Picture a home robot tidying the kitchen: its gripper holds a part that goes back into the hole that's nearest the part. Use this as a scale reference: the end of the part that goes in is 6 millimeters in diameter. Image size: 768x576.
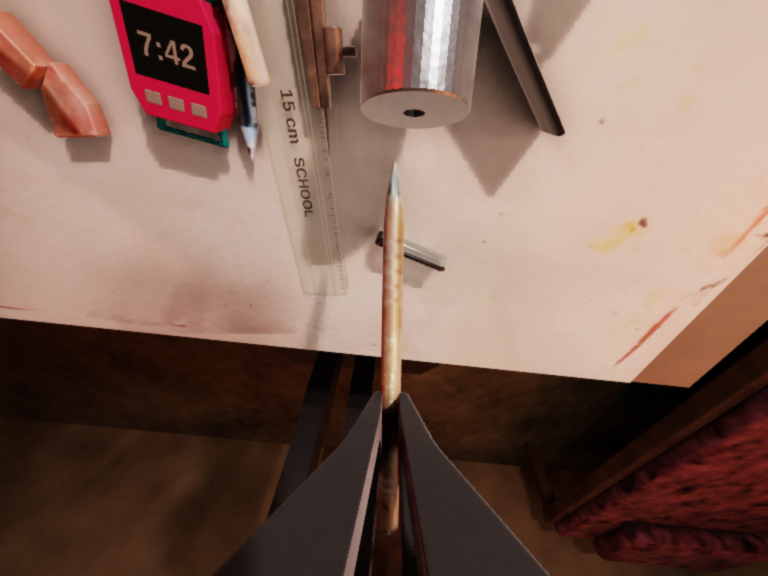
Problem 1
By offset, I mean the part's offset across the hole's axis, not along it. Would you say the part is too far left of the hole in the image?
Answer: Yes
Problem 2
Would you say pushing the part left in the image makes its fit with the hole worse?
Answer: Yes
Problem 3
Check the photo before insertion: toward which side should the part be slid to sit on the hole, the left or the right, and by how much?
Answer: The right, 5.5 mm
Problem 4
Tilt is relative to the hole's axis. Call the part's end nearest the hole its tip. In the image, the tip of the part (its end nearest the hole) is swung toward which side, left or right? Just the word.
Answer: left
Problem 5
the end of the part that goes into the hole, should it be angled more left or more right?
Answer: right
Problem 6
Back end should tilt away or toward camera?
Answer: away
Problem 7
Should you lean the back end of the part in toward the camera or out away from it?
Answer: away
